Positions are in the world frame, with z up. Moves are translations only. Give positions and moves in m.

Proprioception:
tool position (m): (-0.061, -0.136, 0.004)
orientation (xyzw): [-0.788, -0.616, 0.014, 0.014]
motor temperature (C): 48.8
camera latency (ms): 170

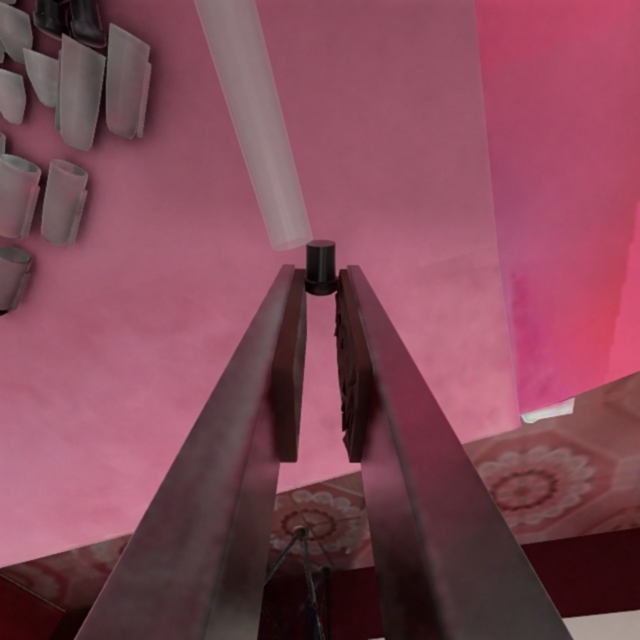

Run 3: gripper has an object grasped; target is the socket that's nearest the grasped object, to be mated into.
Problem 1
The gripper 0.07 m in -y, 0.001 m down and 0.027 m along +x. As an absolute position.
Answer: (-0.034, -0.206, 0.003)
